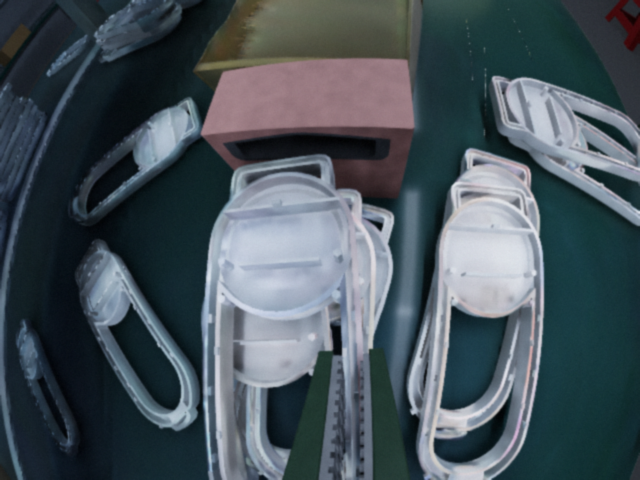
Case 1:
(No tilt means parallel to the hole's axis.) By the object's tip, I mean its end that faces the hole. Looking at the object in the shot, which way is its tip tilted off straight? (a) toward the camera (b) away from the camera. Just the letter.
b
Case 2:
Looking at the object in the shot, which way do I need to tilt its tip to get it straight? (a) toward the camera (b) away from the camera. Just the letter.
a
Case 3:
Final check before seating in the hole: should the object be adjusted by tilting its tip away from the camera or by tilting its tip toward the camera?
It should be adjusted by tilting its tip 10° toward the camera.
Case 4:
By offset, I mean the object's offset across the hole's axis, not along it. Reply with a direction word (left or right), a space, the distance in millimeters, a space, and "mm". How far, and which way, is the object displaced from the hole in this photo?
left 8 mm
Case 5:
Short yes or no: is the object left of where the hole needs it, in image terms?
Yes
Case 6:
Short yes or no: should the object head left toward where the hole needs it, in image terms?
No
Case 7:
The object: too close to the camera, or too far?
Too far
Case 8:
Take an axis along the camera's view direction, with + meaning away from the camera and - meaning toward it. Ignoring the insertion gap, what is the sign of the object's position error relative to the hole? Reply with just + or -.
+
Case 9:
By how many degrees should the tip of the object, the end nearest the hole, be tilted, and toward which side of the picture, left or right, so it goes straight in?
6° to the right
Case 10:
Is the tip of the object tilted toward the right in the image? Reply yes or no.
no
